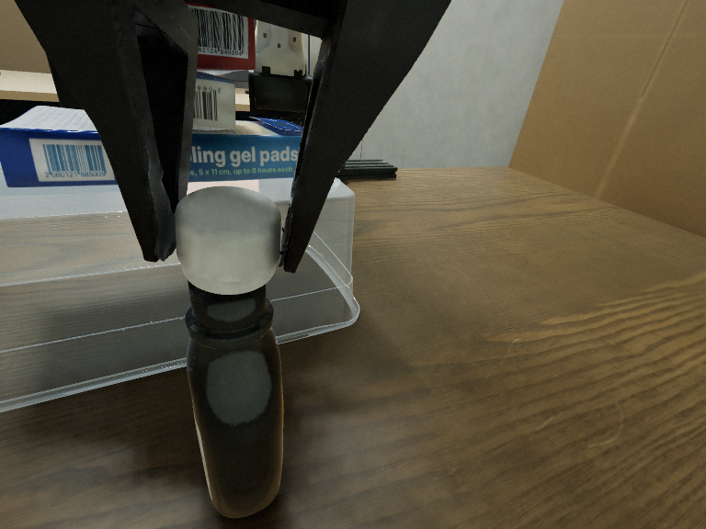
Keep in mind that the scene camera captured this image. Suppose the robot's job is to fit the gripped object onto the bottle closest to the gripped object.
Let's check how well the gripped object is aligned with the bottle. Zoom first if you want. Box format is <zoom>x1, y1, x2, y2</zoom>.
<zoom>140, 150, 320, 330</zoom>
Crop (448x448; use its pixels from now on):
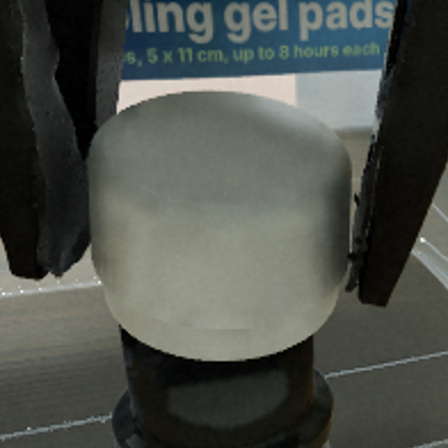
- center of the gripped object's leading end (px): (226, 285)
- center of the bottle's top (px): (219, 313)
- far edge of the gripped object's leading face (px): (221, 220)
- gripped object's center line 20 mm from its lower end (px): (225, 154)
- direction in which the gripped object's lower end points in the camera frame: [-0.21, 0.77, 0.61]
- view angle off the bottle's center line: 58°
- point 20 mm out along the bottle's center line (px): (207, 172)
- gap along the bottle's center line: 3.5 mm
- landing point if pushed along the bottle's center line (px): (228, 307)
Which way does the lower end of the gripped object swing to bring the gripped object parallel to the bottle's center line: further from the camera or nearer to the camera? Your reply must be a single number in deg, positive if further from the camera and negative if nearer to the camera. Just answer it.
-10
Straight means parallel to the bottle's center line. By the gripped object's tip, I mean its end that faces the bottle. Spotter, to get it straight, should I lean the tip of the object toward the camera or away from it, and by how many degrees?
Toward the camera, 10°
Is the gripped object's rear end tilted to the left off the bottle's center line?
no
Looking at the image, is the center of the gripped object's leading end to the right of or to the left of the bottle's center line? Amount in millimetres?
right, 1.1 mm
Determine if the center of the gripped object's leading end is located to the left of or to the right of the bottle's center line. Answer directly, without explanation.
right
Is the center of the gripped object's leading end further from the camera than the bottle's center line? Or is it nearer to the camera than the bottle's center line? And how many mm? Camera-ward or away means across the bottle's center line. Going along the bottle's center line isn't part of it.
further, 1.2 mm
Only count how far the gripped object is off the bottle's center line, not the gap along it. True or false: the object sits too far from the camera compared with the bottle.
True
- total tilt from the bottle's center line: 10°
